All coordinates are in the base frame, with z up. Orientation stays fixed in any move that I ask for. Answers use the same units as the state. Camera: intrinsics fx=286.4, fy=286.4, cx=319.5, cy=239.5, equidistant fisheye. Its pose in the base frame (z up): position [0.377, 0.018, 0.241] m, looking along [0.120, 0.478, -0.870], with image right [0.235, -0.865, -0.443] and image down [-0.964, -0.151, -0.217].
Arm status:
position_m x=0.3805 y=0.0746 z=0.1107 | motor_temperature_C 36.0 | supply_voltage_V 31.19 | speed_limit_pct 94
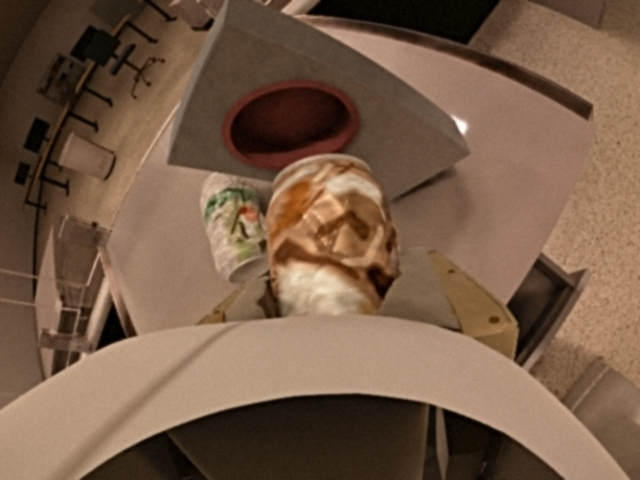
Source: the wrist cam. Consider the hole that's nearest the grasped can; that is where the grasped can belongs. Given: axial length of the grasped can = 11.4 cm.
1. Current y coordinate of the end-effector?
0.0746 m
